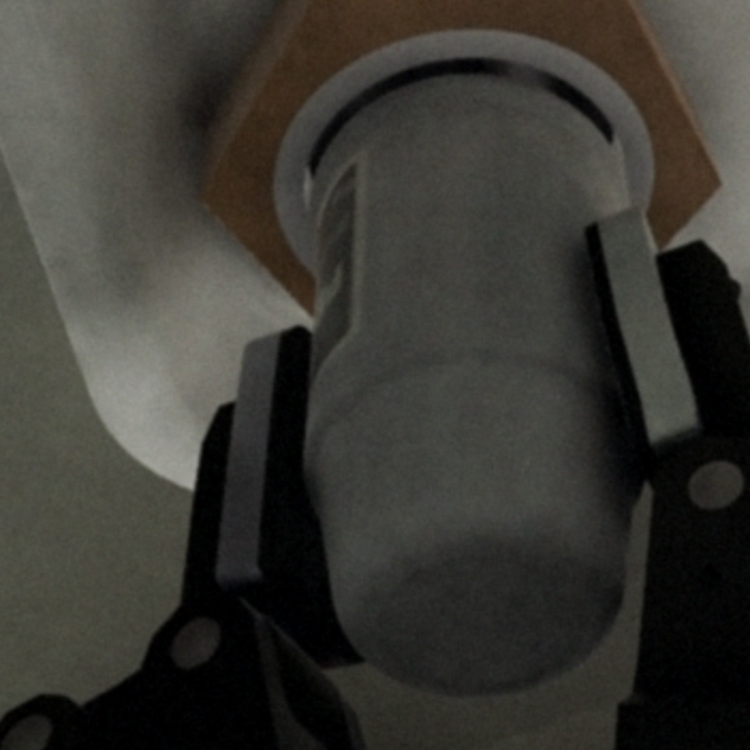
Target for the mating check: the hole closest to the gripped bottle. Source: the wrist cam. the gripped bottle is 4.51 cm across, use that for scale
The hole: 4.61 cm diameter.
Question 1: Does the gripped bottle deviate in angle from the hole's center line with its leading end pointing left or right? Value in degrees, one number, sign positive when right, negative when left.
3

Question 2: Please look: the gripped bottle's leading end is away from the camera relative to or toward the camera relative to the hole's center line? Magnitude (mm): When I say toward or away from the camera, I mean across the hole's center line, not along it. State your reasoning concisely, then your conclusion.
Leading end at (470, 216), hole at (466, 194)
Gap along the axis ≈ 3.7 mm
Pushed straight in, it lands at (468, 200)
Its miss has a component of 5.7 px away from the camera
Scale that way ≈ 5.35 px/mm
Offset = 5.7 / 5.35 = 1.1 mm
Final answer: 1.1 mm away

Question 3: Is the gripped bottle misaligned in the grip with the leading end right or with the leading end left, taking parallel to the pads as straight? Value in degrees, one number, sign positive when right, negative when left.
0

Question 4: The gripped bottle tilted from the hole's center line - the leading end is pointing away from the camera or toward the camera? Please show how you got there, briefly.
If it were straight, the gripped bottle would be seen about 41° from end-on
It's seen about 32° from end-on
Its back end leans 41 - 32 = 9° toward the camera, so its leading end points away from the camera
Final answer: away
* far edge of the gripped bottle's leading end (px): (483, 340)
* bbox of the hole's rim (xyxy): [305, 57, 624, 307]
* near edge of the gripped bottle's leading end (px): (454, 71)
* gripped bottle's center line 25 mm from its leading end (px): (472, 323)
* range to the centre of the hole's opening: 17.7 cm
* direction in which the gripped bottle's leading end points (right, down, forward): [-0.04, -0.61, 0.79]
